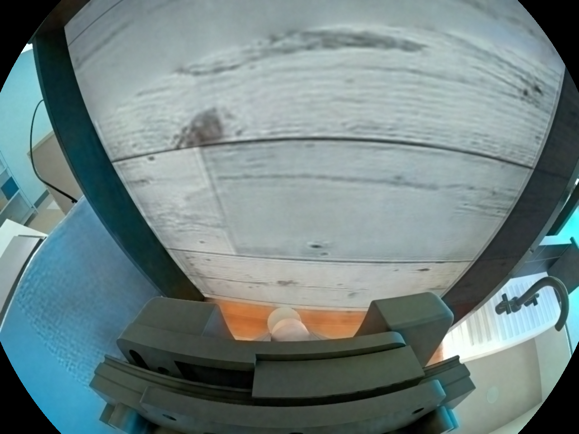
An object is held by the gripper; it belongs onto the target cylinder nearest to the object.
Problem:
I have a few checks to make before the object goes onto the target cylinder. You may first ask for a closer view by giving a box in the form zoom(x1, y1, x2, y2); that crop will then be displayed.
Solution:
zoom(240, 290, 360, 410)
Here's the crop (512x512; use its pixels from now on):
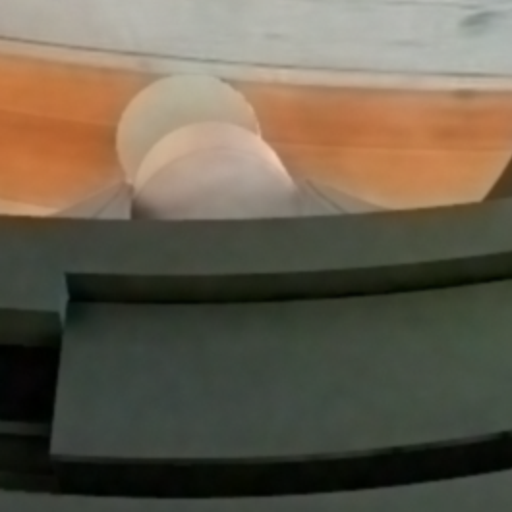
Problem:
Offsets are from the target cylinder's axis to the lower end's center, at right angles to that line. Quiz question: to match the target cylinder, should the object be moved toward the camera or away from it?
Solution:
Away from it
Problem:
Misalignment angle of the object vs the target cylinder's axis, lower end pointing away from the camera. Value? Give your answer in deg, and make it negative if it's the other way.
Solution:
28
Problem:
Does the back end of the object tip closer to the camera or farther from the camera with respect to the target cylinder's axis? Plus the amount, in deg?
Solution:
Closer, 28°
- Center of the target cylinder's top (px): (187, 137)
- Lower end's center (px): (211, 193)
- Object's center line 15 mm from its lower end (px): (214, 212)
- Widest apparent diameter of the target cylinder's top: 144 px
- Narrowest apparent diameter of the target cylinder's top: 131 px
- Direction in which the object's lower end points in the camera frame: [-0.04, 0.31, 0.95]
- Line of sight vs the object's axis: 13°
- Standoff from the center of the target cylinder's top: 9 mm
